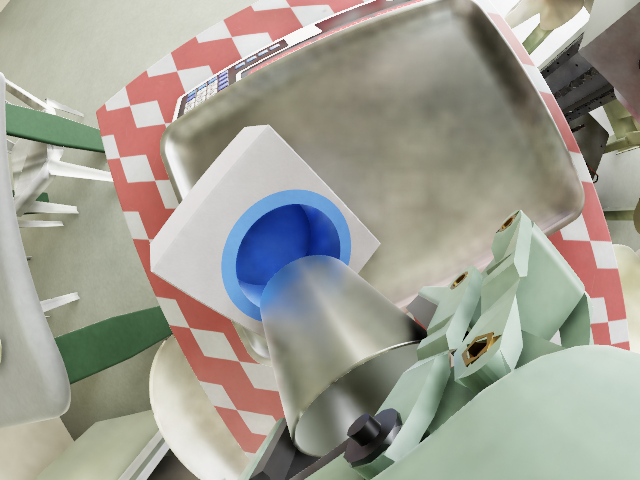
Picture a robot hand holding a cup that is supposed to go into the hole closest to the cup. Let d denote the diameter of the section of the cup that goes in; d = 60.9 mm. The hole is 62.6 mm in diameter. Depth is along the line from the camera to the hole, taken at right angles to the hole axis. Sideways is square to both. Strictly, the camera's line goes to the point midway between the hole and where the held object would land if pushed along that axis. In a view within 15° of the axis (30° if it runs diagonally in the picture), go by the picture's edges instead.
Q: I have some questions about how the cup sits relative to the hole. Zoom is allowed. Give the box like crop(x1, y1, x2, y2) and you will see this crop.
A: crop(150, 110, 500, 460)
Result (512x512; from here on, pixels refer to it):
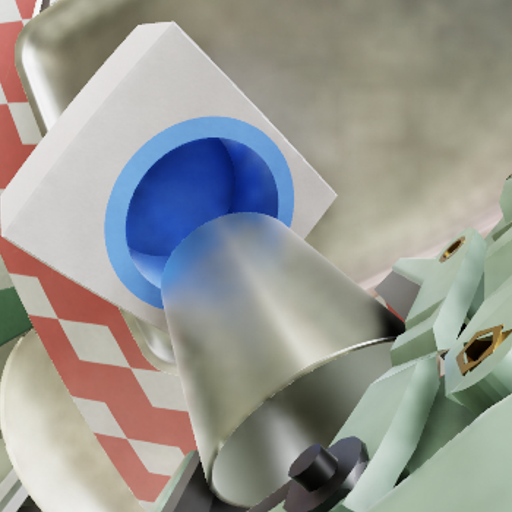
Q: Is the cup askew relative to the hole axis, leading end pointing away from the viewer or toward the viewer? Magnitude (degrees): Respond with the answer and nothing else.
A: 0°
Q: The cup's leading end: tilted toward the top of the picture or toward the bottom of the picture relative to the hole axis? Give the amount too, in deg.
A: Up, 10°
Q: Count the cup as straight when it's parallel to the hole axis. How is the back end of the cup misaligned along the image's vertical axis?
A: Tilted down
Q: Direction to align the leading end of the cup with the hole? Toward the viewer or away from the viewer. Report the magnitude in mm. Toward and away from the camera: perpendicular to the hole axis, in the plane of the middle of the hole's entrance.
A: Toward, 15.8 mm
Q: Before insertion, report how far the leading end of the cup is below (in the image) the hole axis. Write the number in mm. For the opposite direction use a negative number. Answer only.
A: 9.3
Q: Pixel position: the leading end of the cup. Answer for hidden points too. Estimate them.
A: (233, 277)
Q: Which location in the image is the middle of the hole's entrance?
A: (207, 220)
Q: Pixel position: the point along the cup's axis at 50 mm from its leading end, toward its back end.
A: (292, 373)
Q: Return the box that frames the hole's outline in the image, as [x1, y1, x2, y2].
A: [125, 137, 278, 295]
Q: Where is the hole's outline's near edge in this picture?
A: (150, 167)
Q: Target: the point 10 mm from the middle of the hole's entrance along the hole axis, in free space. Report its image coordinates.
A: (219, 230)
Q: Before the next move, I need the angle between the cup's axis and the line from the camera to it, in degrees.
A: 41°
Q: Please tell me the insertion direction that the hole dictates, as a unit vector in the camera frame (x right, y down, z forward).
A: [-0.49, -0.29, 0.82]
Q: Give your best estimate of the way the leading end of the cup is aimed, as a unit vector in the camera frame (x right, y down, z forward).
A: [-0.37, -0.41, 0.83]
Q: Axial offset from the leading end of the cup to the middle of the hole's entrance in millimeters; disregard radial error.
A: 13.9 mm
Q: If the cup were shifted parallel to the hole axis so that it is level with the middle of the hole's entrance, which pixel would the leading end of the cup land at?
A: (216, 261)
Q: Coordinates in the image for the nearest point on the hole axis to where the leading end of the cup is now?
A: (224, 234)
